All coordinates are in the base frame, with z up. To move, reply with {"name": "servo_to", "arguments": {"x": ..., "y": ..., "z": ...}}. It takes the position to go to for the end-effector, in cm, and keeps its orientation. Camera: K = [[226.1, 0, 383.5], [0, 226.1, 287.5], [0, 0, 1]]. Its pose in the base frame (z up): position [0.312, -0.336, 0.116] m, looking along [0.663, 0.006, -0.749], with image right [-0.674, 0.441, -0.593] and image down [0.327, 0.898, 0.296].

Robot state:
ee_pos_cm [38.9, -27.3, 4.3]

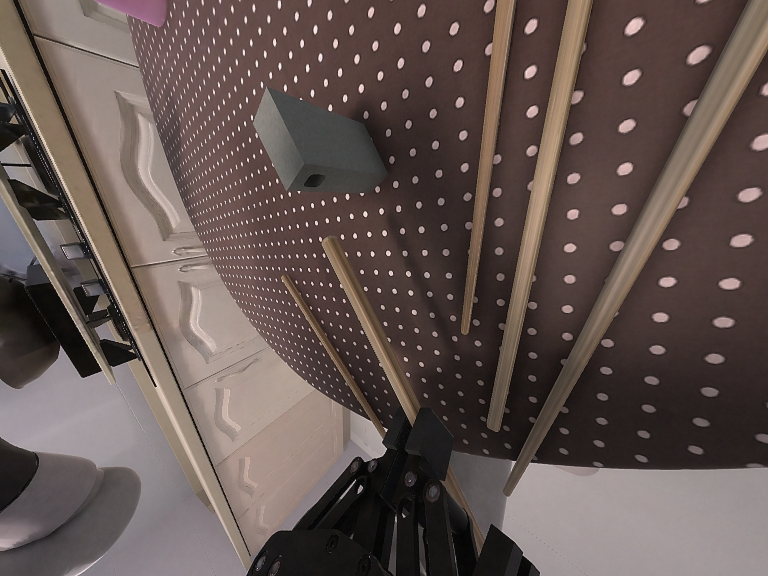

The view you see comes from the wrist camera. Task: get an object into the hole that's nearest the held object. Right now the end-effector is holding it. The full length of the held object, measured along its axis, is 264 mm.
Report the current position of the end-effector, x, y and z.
[38.9, -27.3, 4.3]
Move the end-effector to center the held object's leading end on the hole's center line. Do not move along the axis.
{"name": "servo_to", "arguments": {"x": 38.0, "y": -27.3, "z": 4.4}}
